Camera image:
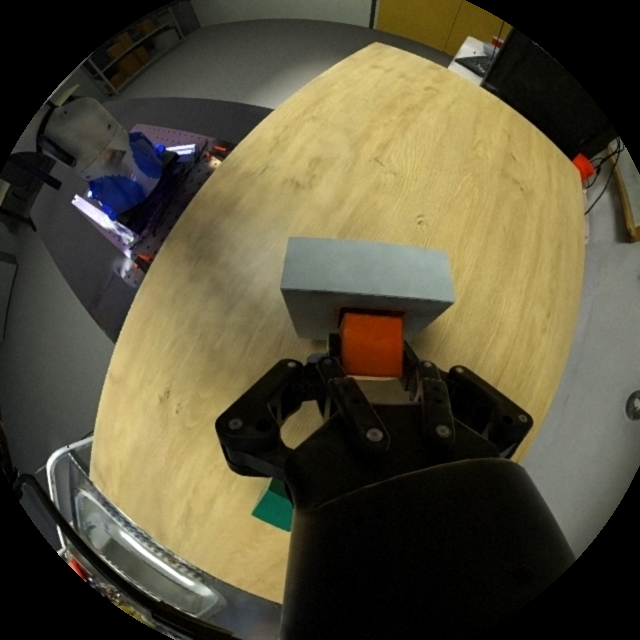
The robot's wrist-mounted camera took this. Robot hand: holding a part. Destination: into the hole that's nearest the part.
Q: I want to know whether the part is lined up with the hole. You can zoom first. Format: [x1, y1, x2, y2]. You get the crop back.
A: [290, 260, 440, 410]
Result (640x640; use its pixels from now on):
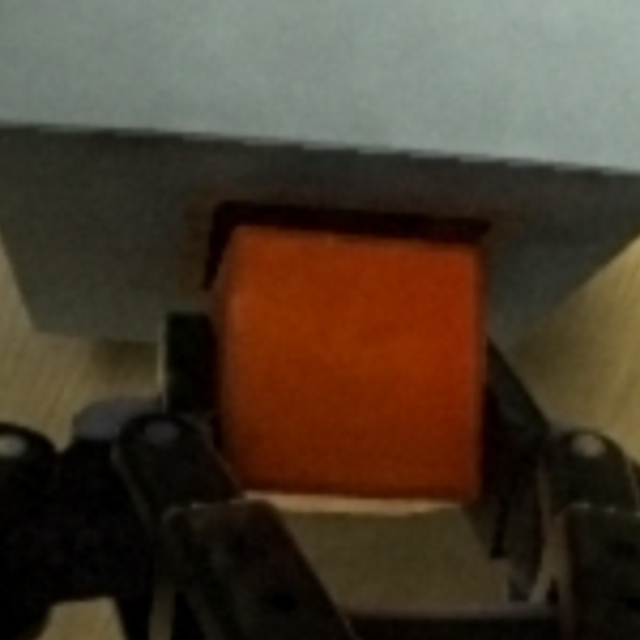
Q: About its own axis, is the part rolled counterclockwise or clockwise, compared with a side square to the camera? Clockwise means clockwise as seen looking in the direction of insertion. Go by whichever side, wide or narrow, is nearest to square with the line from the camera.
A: Clockwise
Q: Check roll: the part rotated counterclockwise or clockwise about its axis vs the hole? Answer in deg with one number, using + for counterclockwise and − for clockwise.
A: -2.1
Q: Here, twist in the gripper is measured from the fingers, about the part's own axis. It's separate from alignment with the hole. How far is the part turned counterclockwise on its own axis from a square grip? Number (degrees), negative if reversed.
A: -0.4
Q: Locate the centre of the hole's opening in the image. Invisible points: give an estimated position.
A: (334, 259)
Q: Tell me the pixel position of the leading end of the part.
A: (335, 267)
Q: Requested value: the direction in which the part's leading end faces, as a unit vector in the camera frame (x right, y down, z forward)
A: [0.09, -0.96, 0.28]
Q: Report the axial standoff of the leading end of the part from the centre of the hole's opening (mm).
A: 1.3 mm
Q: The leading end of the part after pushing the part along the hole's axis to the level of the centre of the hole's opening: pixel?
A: (336, 259)
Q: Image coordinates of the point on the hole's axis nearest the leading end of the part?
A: (334, 266)
